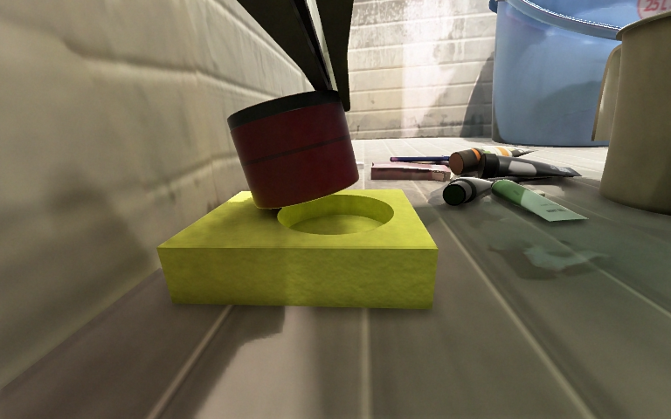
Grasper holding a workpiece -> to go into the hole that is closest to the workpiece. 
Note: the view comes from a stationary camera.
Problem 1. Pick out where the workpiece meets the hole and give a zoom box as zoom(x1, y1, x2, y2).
zoom(200, 80, 460, 340)
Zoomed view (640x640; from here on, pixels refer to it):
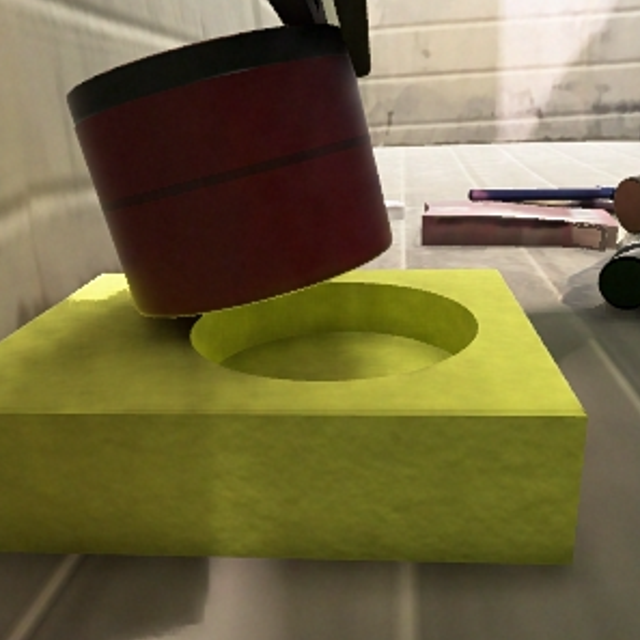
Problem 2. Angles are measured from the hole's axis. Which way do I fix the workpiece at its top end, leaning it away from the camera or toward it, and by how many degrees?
Toward the camera, 5°
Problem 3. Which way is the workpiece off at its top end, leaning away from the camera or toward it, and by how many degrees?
Away from the camera, 5°
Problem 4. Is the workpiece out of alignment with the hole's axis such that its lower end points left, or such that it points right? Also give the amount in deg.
right, 12 degrees
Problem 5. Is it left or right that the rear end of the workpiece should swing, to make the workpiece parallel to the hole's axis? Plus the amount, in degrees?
right, 12 degrees
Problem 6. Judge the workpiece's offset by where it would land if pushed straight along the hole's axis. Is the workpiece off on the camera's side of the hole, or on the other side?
the other side
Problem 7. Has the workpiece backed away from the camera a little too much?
Yes
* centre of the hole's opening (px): (334, 321)
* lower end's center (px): (266, 273)
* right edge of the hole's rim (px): (473, 314)
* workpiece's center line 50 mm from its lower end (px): (209, 69)
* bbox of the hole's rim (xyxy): [190, 282, 477, 381]
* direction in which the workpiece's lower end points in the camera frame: [0.24, 0.94, 0.26]
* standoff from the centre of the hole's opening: 9.4 mm
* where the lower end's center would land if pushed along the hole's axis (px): (269, 308)
